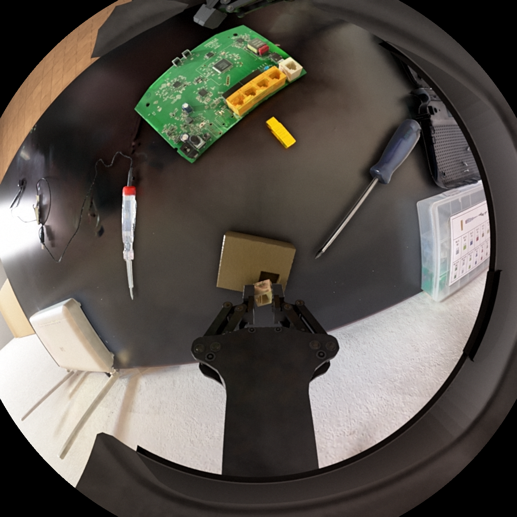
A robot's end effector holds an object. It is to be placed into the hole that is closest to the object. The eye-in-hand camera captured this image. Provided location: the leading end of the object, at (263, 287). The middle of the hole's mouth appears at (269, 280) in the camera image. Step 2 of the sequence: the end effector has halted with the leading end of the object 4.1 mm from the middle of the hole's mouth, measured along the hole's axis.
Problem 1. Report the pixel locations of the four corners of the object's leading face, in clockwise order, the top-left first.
(252, 284), (270, 279), (274, 289), (257, 294)
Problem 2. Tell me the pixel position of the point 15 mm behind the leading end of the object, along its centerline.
(264, 298)
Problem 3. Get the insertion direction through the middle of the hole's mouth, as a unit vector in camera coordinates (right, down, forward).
[0.00, -0.32, 0.95]
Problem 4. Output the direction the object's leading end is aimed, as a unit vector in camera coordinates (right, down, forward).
[-0.02, -0.52, 0.85]
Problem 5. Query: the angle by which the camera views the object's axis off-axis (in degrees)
39.8°
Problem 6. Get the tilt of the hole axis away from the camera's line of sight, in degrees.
25.0°
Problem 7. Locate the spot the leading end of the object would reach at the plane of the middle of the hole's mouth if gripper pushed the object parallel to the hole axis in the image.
(263, 285)
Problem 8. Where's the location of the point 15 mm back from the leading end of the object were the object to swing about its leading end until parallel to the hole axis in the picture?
(264, 295)
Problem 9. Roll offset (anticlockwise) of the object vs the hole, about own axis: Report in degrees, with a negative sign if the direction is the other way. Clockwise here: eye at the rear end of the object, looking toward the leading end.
31.7
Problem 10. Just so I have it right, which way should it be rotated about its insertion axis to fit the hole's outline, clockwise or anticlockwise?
Clockwise
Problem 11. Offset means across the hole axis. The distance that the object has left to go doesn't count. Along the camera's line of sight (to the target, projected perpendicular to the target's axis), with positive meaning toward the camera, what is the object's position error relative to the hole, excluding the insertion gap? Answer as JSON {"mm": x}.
{"mm": -4.3}
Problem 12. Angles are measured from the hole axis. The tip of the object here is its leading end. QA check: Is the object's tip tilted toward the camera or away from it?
The tip is tilted 13.0° toward the camera.
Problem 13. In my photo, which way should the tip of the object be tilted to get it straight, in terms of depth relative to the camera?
Away from the camera
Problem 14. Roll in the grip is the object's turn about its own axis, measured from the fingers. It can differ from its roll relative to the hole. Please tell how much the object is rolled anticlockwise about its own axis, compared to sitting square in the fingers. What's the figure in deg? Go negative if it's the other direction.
18.5
